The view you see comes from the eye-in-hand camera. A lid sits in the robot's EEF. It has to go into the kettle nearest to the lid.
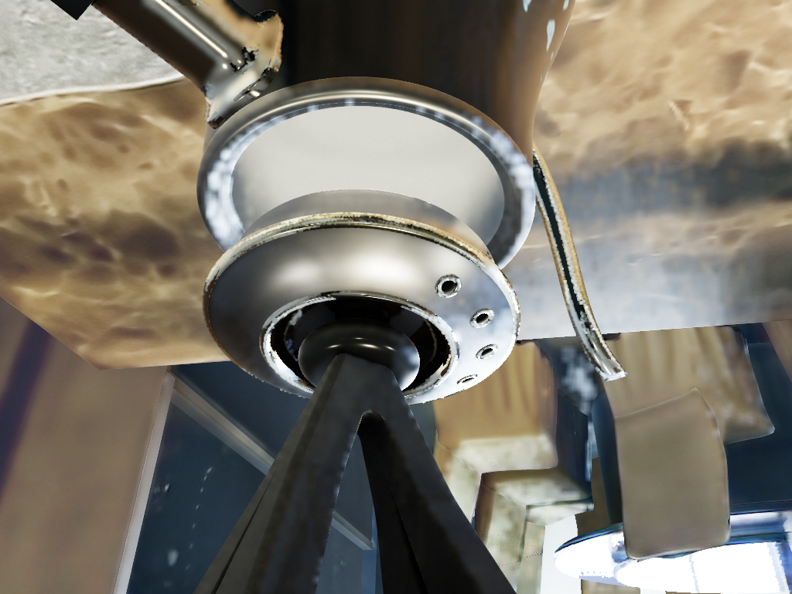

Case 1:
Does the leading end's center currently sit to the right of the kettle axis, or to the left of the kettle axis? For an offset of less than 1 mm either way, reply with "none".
none
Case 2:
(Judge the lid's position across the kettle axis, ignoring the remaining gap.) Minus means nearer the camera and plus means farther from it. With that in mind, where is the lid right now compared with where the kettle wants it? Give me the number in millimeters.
+4.9 mm
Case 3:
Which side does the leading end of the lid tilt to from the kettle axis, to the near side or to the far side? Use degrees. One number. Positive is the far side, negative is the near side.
5.7
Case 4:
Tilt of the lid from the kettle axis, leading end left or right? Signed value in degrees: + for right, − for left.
1.4
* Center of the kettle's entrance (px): x=366, y=225
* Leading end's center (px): x=365, y=285
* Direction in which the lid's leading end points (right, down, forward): [0.03, -0.78, 0.62]
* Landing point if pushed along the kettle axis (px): x=368, y=236
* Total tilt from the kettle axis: 5.8 degrees
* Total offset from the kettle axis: 0.49 cm
